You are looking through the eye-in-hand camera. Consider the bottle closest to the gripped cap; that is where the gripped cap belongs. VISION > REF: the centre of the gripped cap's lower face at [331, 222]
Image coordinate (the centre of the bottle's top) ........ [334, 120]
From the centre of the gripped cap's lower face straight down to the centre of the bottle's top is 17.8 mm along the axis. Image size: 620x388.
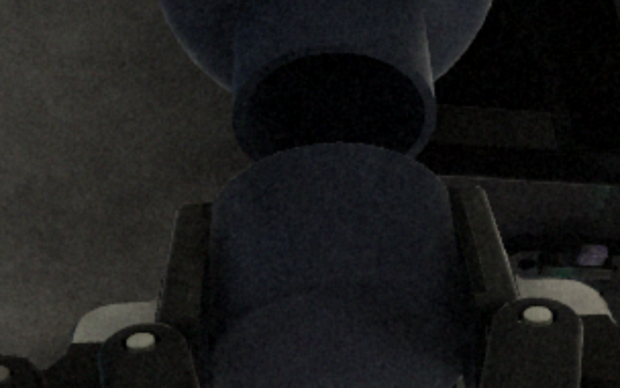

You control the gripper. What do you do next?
Shift the gripped cap 1 mm to the right and 7 mm toward the viewer. Then guide it straight on.
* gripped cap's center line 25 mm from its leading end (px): [339, 346]
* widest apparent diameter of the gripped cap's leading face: 245 px
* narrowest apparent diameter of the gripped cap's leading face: 153 px
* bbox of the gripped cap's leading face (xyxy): [208, 139, 453, 293]
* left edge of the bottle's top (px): [231, 125]
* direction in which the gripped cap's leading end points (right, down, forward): [-0.05, -0.77, 0.63]
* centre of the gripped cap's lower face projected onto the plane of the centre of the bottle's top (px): [327, 147]
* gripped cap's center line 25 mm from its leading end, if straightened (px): [336, 345]
